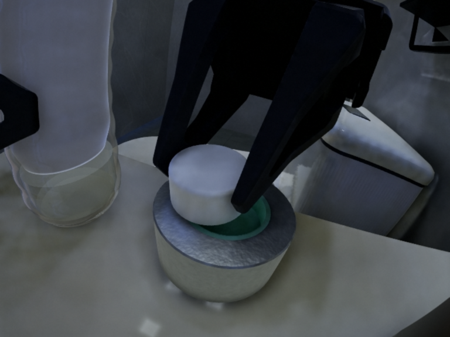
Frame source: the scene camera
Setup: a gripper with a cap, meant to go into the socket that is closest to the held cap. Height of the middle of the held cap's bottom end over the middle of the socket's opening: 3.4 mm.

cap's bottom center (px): (208, 195)
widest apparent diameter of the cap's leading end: 76 px
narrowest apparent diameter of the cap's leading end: 54 px
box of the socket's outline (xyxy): [186, 180, 265, 235]
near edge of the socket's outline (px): (223, 235)
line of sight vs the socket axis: 48.6°
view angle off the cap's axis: 45.0°
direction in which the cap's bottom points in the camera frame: [-0.09, 0.79, 0.61]
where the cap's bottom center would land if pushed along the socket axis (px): (208, 201)

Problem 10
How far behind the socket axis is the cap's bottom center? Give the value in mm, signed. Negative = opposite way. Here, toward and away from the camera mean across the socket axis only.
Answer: +0.1

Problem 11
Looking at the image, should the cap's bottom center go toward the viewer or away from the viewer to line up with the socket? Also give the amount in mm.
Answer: 0.1 mm toward

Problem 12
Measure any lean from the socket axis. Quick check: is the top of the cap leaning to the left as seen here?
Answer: Yes.

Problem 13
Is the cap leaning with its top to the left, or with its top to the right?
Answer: Top to the left

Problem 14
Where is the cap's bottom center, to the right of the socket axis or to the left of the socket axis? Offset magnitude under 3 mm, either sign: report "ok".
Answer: left

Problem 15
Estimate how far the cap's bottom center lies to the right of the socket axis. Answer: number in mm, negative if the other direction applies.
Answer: -7.8
